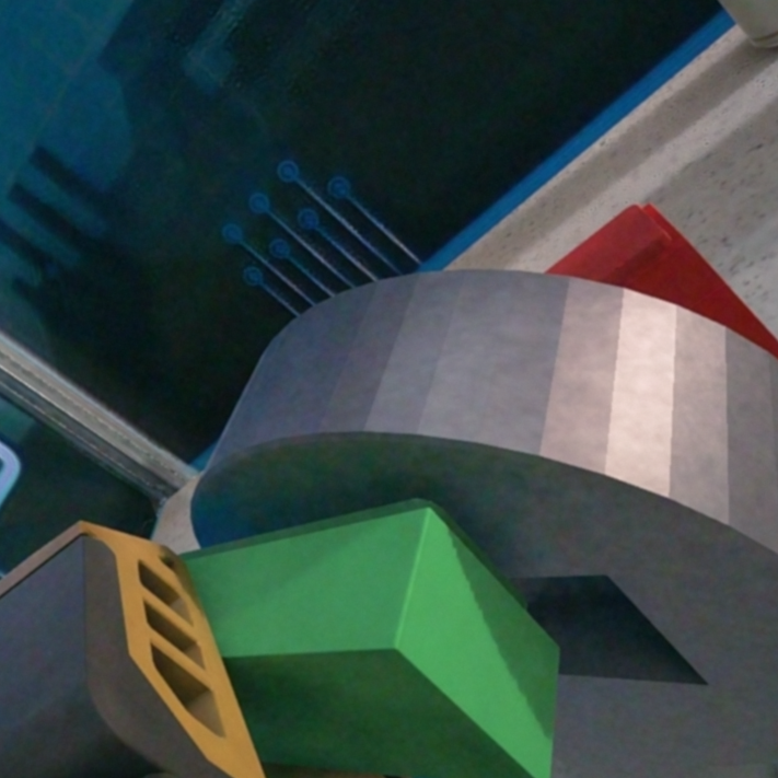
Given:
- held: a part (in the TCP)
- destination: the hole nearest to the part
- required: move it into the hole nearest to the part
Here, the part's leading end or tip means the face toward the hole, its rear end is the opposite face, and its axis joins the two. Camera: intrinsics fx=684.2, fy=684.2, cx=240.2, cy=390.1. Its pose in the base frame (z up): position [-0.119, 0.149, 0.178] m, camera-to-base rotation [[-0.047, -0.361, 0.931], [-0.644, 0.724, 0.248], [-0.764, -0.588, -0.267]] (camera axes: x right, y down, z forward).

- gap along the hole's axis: 6.3 mm

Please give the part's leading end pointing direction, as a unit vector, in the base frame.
[0.82, -0.57, -0.06]

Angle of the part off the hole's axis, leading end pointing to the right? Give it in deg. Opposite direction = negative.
-1.1

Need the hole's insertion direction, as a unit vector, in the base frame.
[0.76, -0.64, 0.00]

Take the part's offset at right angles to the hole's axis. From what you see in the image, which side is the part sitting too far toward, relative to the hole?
The left

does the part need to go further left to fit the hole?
no
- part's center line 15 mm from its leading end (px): [300, 660]

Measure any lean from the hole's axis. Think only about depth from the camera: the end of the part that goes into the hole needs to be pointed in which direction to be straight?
Toward the camera

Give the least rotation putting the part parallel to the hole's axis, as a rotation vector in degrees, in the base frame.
[-2, -2, -6]
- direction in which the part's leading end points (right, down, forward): [0.37, -0.67, 0.64]

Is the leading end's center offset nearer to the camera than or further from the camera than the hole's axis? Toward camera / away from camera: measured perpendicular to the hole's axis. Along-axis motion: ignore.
nearer

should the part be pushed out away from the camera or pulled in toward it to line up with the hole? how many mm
pushed out away from the camera, 16.5 mm
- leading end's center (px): [328, 577]
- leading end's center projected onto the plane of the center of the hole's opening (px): [339, 544]
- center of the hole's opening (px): [468, 628]
